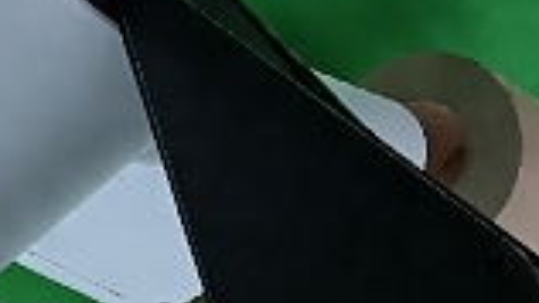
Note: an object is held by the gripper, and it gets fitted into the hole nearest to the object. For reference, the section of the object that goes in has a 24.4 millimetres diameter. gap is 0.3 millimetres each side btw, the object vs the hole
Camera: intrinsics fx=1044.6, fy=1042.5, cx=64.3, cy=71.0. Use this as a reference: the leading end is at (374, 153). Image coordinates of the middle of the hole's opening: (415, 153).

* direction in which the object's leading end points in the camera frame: [0.63, 0.18, 0.75]
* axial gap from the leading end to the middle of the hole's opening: 15.8 mm
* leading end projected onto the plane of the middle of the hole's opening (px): (409, 168)
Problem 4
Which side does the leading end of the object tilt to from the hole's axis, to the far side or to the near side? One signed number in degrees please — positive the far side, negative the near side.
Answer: 9
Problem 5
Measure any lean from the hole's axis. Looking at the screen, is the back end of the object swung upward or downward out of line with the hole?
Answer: downward
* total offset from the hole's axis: 3.9 mm
